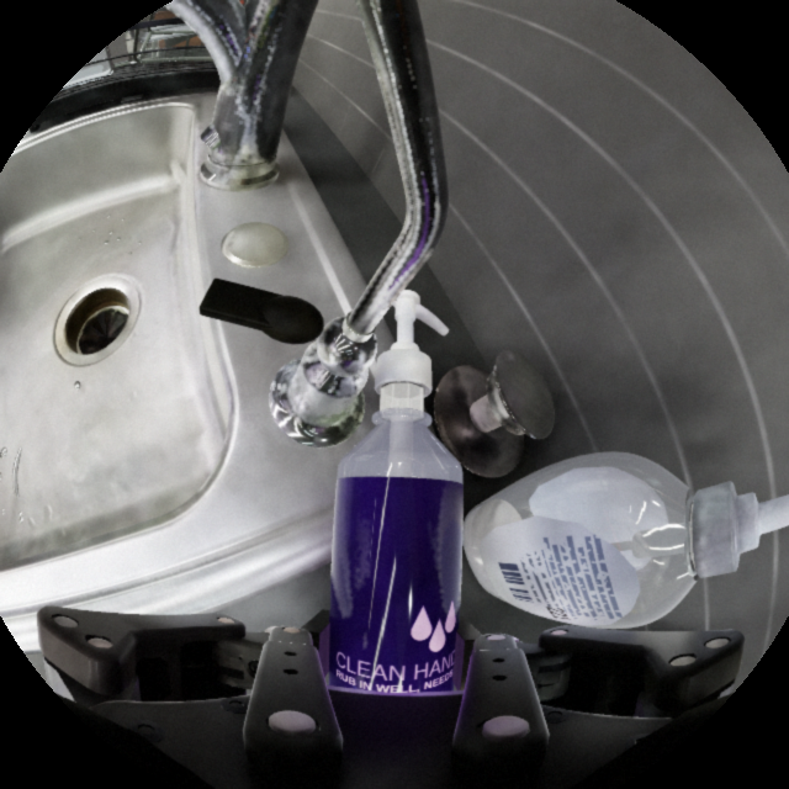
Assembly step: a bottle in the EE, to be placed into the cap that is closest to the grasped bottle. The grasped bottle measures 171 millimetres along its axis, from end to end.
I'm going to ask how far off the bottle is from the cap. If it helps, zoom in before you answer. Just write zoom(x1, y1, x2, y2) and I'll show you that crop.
zoom(310, 320, 520, 530)
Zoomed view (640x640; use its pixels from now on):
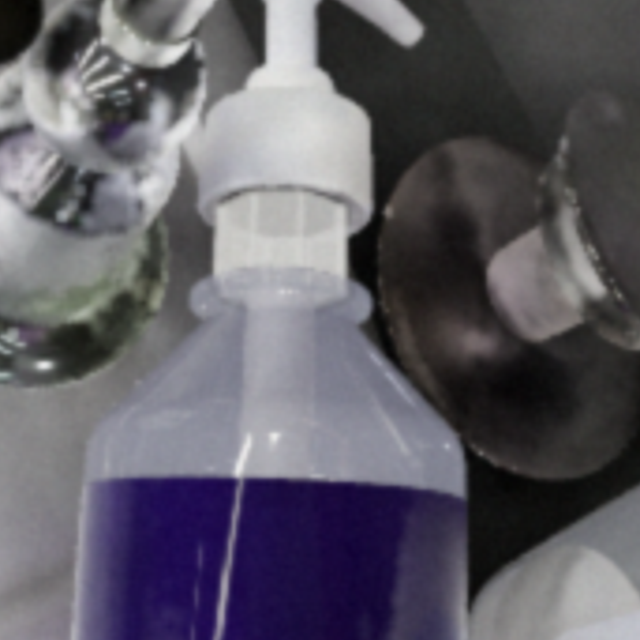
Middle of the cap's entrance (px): [284, 215]
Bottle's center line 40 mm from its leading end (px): [272, 515]
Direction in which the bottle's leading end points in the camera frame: [0.04, -0.92, 0.39]
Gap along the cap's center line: 1.2 mm
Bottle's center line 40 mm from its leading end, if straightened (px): [269, 515]
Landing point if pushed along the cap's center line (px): [283, 209]
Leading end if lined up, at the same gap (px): [284, 223]
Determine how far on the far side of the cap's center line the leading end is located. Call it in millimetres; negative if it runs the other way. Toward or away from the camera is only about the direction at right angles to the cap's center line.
-2.2
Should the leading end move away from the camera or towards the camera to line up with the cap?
Away
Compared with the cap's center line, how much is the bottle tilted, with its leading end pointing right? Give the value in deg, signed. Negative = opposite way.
-1
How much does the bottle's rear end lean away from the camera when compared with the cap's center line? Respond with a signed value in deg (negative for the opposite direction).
-1
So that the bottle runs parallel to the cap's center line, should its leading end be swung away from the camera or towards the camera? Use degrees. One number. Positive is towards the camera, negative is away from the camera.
1
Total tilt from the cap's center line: 1°
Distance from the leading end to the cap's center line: 2.3 mm
